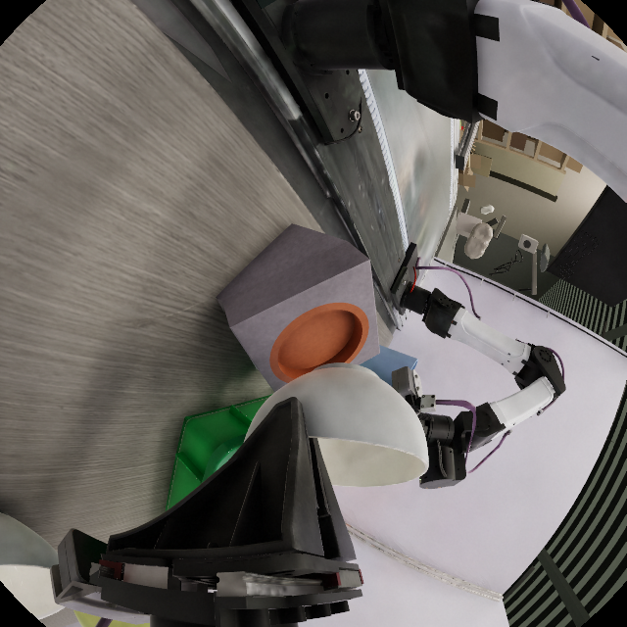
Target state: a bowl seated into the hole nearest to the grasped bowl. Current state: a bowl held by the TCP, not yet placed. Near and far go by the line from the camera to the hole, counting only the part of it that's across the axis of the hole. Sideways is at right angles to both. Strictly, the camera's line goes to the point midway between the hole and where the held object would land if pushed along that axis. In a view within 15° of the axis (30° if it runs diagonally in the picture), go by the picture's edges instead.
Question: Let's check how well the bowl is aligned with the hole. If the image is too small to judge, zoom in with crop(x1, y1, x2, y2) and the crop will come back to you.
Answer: crop(230, 240, 470, 480)
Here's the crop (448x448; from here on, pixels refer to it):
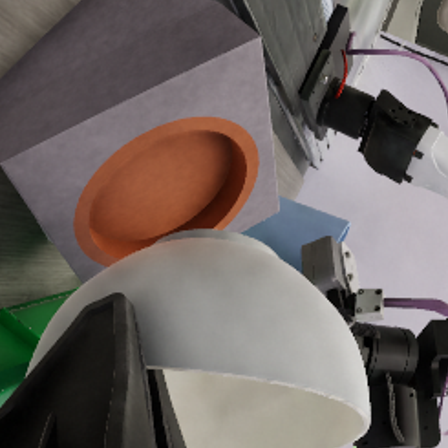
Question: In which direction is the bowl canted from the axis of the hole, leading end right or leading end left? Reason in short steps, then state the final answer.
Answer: Leading end at [213, 267]
50 mm back along its center line: [198, 383]
If it were straight, that would be at [278, 366]
The difference has a component of 75.9 px left
At about 2.8 px/mm, that's 75.9 / 2.8 = 27.1 mm
Its back end leans asin(27.1 / 50) = 33° that way, so its leading end points right
=> Right
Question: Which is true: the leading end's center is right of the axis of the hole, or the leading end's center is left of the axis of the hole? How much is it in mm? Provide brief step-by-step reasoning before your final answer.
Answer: Leading end at [213, 267], hole at [171, 201]
Gap along the axis ≈ 40.5 mm
Pushed straight in, it lands at [171, 201]
Its miss has a component of 0.3 px left
Scale that way ≈ 2.22 px/mm
Offset = 0.3 / 2.22 = 0.1 mm
=> 0.1 mm left
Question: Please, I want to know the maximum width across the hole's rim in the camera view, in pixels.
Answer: 174
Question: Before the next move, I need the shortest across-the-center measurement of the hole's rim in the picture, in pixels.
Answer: 107
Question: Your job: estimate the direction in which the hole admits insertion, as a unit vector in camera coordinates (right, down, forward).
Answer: [-0.41, -0.59, 0.70]
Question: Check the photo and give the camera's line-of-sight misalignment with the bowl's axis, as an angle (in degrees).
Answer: 59
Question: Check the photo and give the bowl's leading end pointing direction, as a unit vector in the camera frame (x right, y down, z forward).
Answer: [0.17, -0.70, 0.70]
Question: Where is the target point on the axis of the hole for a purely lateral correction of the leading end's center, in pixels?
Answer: [214, 267]
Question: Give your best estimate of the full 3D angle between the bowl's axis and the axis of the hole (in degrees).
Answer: 34
